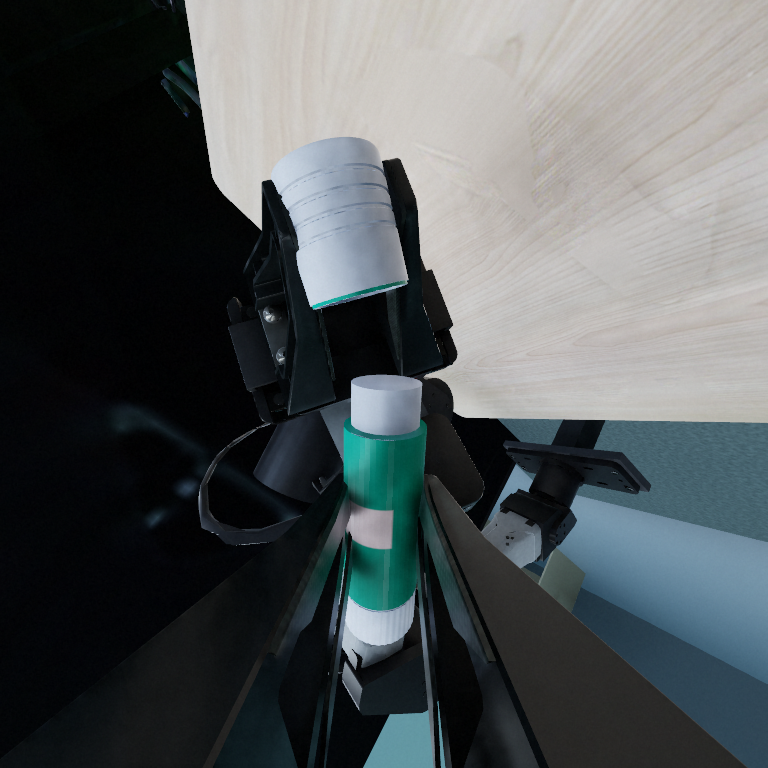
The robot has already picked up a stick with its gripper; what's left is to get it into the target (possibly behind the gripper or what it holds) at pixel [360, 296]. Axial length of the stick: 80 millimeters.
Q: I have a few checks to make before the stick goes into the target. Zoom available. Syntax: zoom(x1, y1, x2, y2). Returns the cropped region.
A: zoom(130, 160, 600, 630)
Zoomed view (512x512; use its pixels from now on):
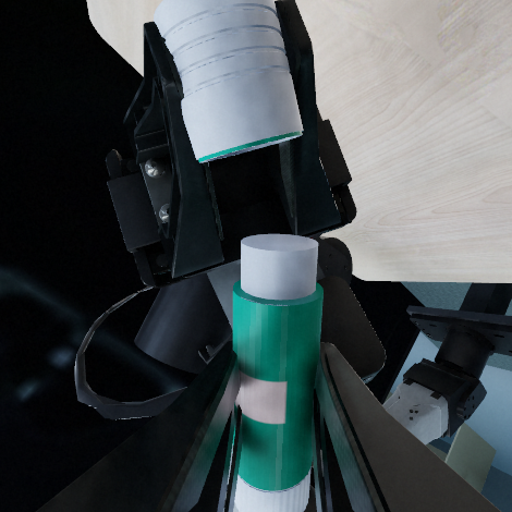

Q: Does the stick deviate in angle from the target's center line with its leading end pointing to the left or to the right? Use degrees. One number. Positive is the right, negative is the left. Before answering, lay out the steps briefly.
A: Leading end at (279, 241)
50 mm back along its center line: (274, 408)
If it were straight, that would be at (322, 400)
The difference has a component of 48.6 px to the left
At about 3.41 px/mm, that's 48.6 / 3.41 = 14.3 mm
Its back end leans asin(14.3 / 50) = 17° that way, so its leading end points to the right
=> 17

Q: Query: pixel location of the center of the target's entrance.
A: (251, 149)

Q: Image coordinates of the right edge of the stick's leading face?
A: (318, 242)

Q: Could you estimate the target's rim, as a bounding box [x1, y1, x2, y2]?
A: [205, 136, 296, 161]

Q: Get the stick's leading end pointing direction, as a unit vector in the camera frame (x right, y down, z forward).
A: [0.03, -0.97, -0.23]

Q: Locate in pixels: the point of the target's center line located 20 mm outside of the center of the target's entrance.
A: (273, 232)

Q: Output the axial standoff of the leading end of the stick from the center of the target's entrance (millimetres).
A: 23.9 mm

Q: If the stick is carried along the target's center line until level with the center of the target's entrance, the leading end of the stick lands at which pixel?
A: (254, 148)
